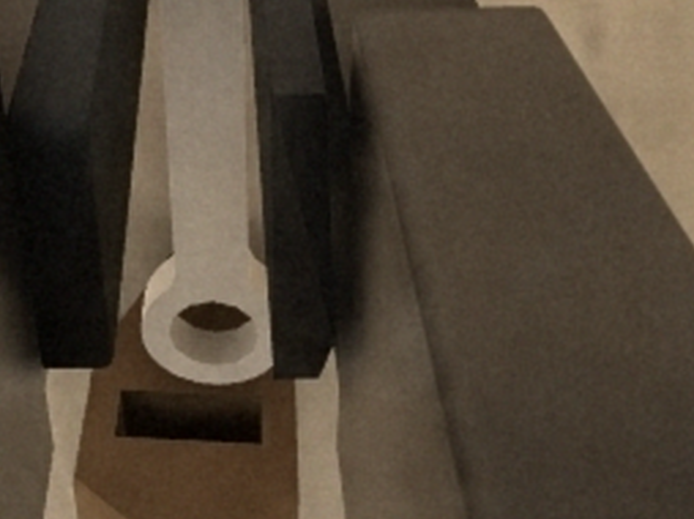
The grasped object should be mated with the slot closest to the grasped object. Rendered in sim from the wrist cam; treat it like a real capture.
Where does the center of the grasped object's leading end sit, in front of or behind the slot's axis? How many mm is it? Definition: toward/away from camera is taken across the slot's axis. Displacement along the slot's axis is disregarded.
1.9 mm in front
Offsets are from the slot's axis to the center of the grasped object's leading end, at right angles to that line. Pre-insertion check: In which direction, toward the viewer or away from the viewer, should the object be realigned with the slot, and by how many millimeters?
Away from the viewer, 1.9 mm
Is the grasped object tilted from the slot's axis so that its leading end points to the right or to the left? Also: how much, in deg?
0 degrees
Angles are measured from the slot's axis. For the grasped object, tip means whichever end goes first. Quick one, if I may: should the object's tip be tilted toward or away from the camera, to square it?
Away
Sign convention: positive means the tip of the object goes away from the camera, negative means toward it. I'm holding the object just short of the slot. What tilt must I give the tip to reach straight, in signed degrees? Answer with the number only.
2
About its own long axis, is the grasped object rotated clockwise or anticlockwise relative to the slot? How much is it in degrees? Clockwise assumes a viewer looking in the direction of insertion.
1 degree anticlockwise
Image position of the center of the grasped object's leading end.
(216, 367)
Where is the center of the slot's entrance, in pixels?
(189, 416)
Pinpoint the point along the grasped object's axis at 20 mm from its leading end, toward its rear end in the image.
(210, 225)
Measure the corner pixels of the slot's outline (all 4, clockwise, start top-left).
(121, 389), (261, 396), (261, 444), (114, 436)
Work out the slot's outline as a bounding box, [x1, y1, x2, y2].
[114, 389, 261, 444]
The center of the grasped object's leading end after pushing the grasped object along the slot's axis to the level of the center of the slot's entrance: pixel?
(218, 432)
